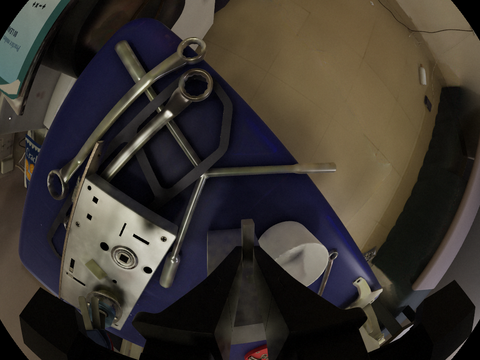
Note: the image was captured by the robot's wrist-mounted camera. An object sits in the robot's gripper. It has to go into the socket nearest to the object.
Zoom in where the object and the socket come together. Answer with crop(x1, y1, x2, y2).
crop(200, 210, 300, 310)
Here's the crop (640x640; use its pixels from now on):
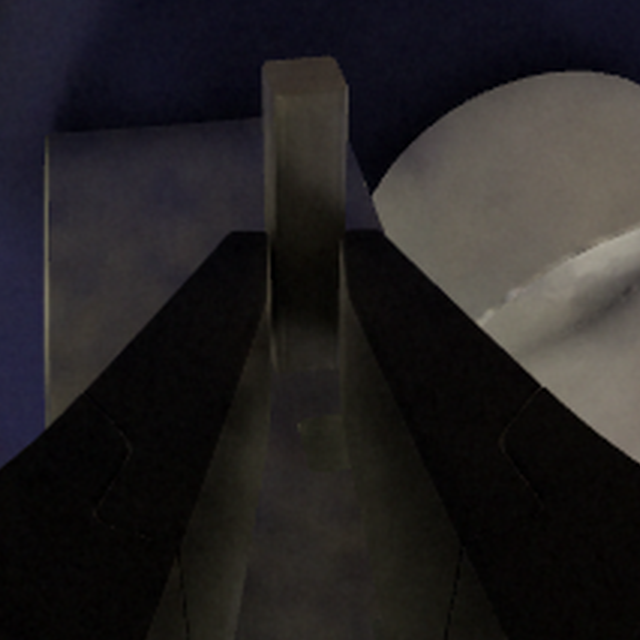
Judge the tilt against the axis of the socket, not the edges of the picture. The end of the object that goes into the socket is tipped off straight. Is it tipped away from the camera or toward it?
toward
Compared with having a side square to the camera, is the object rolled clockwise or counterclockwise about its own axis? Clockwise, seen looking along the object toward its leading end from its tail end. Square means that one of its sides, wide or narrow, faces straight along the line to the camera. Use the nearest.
Counterclockwise
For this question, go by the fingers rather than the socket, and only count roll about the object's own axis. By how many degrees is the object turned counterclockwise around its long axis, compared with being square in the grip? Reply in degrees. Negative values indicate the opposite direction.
9
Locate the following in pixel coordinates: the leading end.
(304, 352)
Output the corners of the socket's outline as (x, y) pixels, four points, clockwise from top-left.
(296, 419), (371, 409), (389, 462), (310, 474)
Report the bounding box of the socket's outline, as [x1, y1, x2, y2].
[296, 409, 389, 474]
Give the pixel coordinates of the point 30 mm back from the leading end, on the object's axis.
(304, 101)
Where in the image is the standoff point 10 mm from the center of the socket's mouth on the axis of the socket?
(344, 378)
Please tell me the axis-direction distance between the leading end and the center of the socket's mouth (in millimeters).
14 mm
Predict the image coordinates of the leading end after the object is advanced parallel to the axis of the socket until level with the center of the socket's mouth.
(303, 440)
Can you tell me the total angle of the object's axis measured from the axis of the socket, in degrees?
4°
